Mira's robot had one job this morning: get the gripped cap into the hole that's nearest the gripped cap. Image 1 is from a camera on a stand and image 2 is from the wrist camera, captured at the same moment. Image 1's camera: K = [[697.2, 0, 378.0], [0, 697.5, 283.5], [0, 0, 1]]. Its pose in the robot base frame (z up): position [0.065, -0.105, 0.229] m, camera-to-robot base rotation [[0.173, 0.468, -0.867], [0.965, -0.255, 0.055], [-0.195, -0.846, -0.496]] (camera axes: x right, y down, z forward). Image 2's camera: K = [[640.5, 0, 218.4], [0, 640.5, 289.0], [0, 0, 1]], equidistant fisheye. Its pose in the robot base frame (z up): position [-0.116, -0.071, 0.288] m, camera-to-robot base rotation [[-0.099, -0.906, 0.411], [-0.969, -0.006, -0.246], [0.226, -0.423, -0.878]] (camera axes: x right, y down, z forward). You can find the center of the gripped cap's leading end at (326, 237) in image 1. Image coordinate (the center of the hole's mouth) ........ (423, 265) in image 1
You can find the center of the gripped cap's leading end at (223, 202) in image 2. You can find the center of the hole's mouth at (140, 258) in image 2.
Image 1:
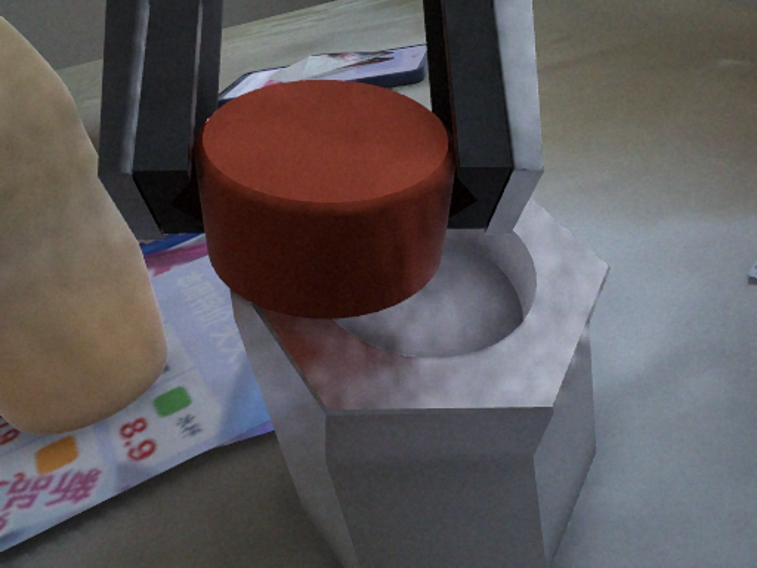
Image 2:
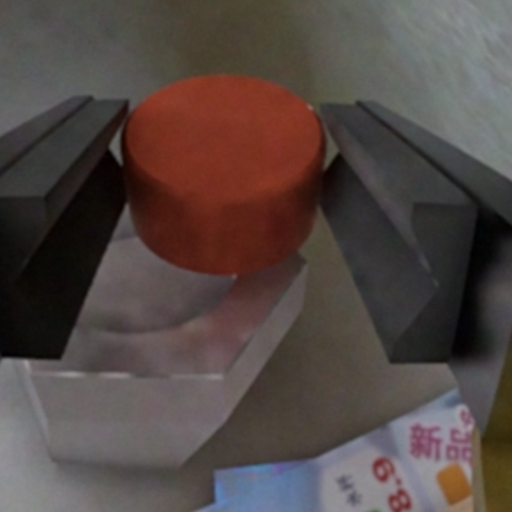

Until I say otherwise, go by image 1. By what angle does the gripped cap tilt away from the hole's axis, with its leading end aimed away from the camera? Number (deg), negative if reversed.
-7.0
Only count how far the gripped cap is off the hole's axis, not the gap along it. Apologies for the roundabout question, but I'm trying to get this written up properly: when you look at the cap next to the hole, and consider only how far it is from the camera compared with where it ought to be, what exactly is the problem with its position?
It's too close to the camera
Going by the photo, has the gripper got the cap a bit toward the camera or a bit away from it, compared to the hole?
A bit toward the camera, 6.8 mm.
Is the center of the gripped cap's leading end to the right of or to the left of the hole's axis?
left
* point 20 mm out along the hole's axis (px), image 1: (435, 184)
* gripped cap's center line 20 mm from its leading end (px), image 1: (327, 132)
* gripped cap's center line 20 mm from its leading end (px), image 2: (223, 127)
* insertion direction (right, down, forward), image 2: [0.00, 0.70, 0.71]
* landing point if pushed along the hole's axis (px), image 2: (223, 244)
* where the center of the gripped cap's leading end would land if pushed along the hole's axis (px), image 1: (326, 284)
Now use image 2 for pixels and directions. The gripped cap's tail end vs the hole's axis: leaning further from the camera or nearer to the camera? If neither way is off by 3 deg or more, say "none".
nearer
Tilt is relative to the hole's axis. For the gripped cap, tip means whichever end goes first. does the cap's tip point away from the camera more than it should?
yes
